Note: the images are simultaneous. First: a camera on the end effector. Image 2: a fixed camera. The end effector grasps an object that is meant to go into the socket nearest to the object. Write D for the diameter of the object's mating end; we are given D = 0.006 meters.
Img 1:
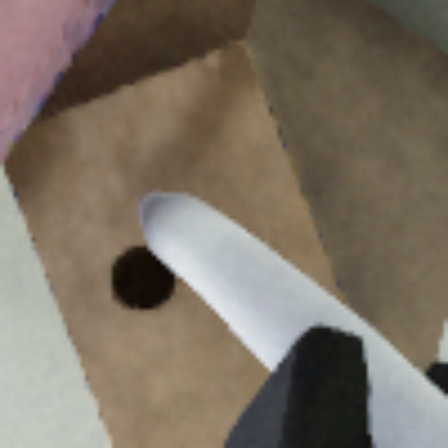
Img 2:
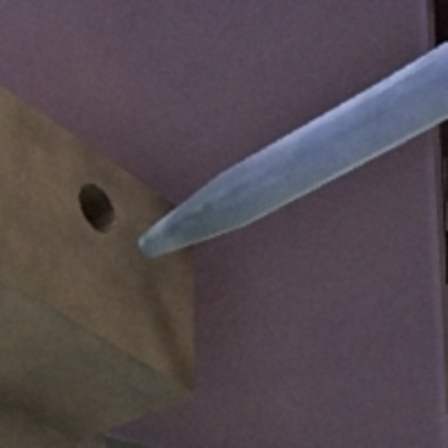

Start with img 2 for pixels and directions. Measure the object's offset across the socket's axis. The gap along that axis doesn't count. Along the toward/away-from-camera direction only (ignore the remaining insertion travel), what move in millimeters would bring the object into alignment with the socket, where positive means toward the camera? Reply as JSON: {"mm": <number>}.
{"mm": 2.1}
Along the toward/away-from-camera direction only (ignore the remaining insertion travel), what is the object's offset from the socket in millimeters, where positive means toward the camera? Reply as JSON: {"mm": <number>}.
{"mm": -2.1}
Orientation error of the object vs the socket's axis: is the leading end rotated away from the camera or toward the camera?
Away
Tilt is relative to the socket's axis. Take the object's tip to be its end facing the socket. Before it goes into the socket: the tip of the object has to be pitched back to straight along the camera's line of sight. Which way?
Toward the lens
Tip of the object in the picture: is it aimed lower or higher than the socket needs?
lower
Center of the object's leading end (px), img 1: (152, 207)
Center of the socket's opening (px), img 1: (141, 279)
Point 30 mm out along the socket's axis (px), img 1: (135, 286)
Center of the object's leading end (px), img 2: (148, 246)
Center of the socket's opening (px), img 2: (97, 208)
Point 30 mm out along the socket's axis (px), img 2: (304, 103)
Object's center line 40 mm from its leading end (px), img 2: (395, 105)
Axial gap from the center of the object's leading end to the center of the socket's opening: 2.9 mm
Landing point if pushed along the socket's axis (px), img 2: (130, 254)
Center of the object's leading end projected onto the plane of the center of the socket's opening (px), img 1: (152, 207)
